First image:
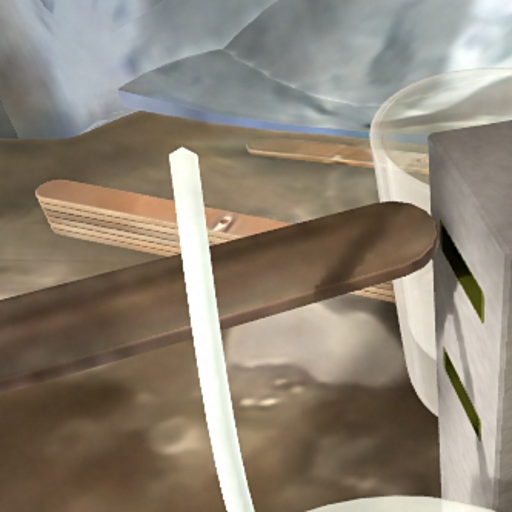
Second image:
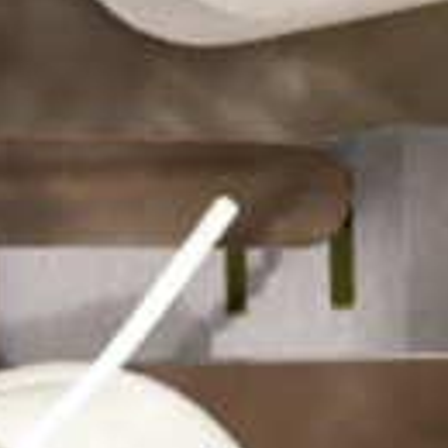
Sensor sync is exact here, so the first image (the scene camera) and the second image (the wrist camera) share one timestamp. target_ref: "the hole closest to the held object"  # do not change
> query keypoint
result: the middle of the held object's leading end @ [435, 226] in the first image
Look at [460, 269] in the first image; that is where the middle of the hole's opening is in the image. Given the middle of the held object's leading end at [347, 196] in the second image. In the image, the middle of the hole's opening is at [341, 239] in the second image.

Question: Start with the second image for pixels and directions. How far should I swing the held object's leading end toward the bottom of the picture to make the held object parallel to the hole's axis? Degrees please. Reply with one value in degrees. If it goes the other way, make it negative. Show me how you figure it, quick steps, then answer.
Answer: Leading end at [347, 196]
30 mm back along its center line: [79, 190]
If it were straight, that would be at [88, 188]
The difference has a component of 2.4 px toward the bottom of the picture
At about 10.22 px/mm, that's 2.4 / 10.22 = 0.2 mm
Its tail end leans asin(0.2 / 30) = 0° that way
=> 0
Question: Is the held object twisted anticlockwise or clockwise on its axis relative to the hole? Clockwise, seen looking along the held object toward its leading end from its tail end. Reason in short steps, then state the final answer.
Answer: Across its leading end, its midline runs from [346, 232] to [349, 160]
Matched to the hole, that would run from [348, 232] to [347, 160]
So it's rolled about 7° clockwise
=> clockwise
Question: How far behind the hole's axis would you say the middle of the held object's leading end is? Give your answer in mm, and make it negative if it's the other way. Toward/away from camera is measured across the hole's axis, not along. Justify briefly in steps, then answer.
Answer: The second image: leading end at [347, 196], hole at [341, 239]
The first image: leading end at [435, 226], hole at [460, 269]
Let g be the gap along the axis, d the offset away from the second image's camera, and s the offset downward in the second image
s ≈ -4.6 mm
In the second image it looks -0.6 mm out along the axis: 0.84 g + 0.55 d + 0.01 s = -0.6
In the first image it looks -5.5 mm across the axis (down is positive): 0.68 d + 0.73 s = -5.5
Solving: g = 1.4 mm, d = -3.2 mm
=> -3.2
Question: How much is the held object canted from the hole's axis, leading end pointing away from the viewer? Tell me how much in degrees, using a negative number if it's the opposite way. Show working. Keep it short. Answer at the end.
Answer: If it were straight, the held object would be seen about 56° from end-on
It's seen about 61° from end-on
Its tail end leans 61 - 56 = 5° away from the viewer, so its leading end points toward the viewer
=> -5
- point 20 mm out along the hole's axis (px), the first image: [282, 311]
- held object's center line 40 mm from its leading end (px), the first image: [50, 330]
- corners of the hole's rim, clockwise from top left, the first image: [441, 222], [482, 291], [481, 320], [442, 250]
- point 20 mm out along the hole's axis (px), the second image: [174, 236]
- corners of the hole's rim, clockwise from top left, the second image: [328, 179], [351, 175], [353, 301], [330, 303]
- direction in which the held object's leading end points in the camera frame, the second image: [0.93, 0.00, 0.36]
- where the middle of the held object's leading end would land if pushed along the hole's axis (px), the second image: [359, 196]
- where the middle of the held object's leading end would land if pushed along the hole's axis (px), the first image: [447, 223]
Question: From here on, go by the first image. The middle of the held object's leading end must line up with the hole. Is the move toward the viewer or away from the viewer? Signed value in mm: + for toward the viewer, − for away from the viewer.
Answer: 1.0
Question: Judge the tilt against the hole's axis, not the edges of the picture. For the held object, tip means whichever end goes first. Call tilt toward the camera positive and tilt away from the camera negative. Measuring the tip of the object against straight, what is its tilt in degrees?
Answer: +3°
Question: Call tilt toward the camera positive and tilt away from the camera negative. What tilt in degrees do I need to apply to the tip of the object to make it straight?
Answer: -3°
